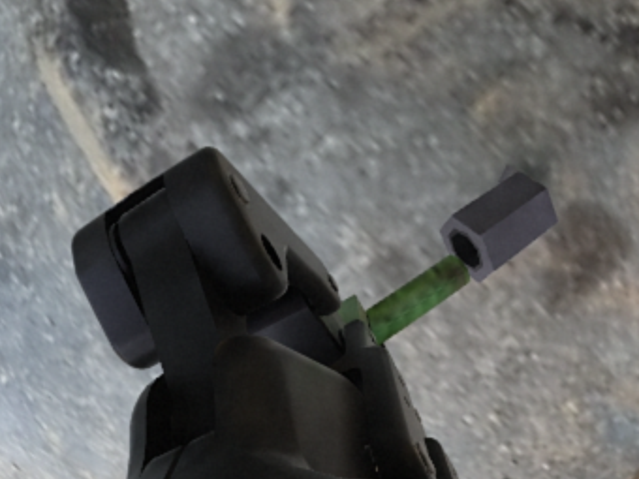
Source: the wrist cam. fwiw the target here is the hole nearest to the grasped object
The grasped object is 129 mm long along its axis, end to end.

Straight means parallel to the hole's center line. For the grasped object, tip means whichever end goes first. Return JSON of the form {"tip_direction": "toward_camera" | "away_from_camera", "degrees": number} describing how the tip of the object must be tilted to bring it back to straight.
{"tip_direction": "away_from_camera", "degrees": 5}
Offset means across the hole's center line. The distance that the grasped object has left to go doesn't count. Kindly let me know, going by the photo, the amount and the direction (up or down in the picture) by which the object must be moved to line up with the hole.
Up, 4 mm
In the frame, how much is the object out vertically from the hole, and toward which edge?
4 mm, toward the bottom edge
